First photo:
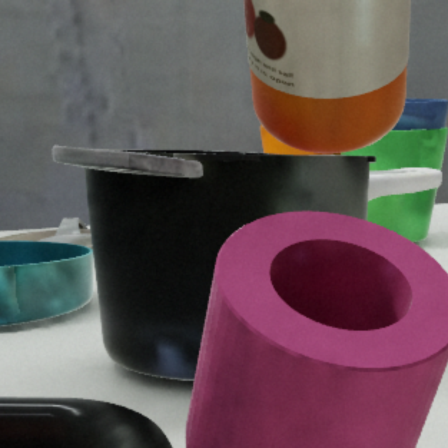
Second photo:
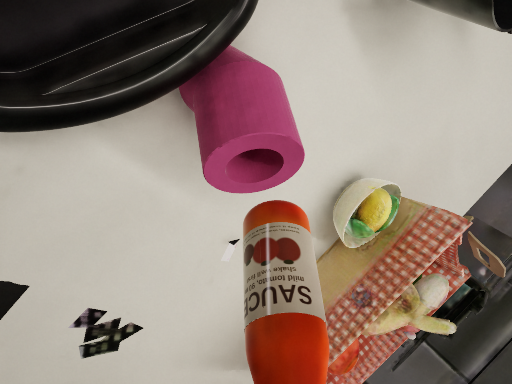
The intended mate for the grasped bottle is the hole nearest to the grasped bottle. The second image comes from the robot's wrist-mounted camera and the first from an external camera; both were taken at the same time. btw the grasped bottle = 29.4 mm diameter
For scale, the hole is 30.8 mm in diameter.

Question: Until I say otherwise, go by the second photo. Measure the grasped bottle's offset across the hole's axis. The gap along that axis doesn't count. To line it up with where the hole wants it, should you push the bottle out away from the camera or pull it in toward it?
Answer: Push out
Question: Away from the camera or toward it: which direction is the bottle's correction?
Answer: Away from the camera.
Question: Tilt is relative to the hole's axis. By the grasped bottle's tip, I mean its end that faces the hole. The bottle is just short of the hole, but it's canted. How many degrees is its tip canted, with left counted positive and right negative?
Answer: -7°
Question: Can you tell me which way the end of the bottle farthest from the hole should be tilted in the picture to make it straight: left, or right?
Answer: Right
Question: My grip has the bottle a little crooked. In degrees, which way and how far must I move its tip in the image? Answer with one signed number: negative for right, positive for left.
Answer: 7°
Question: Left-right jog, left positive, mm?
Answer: 4.0 mm
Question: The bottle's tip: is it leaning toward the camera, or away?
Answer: away
